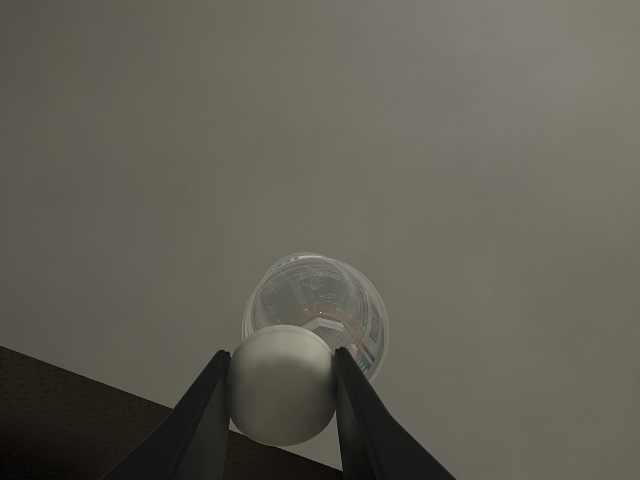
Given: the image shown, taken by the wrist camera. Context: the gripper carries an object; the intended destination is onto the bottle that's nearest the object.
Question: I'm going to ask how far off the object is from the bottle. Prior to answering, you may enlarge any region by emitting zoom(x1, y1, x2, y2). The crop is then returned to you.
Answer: zoom(170, 240, 410, 480)
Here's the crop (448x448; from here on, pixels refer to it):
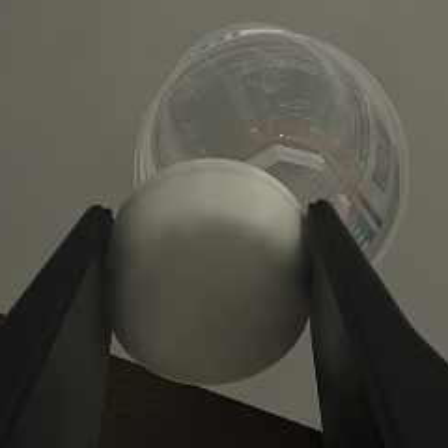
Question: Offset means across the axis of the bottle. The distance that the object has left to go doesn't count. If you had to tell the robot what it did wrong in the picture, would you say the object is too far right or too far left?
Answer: I'd say it's too far left.
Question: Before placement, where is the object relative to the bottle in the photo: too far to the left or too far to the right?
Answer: It's too far to the left.
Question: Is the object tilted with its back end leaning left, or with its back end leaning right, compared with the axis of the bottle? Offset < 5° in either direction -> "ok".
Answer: ok
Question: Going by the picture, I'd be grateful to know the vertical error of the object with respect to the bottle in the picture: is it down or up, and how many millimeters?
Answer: Up, 4.0 mm
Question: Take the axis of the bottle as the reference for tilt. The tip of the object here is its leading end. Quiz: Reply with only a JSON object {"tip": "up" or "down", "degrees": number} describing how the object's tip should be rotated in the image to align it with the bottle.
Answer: {"tip": "down", "degrees": 17}
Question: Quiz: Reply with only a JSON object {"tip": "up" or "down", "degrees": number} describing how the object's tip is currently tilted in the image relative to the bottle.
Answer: {"tip": "up", "degrees": 17}
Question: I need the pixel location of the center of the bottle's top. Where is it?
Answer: (287, 215)
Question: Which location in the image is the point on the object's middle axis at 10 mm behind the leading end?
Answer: (209, 291)
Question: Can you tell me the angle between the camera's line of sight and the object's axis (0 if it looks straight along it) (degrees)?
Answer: 31°
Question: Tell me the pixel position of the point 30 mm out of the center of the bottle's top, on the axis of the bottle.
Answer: (302, 259)
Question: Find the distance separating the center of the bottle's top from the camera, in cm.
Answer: 17.5 cm
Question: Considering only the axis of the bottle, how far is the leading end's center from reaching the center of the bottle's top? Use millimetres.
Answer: Hard to tell from nearly end-on: about 27 to 46 mm. A look from the side would help.
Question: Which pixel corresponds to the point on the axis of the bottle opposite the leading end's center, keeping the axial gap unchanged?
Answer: (308, 276)
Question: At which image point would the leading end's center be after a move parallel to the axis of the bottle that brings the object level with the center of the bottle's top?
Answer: (212, 194)
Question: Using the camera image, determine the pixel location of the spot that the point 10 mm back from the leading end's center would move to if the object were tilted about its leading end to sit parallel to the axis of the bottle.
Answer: (210, 270)
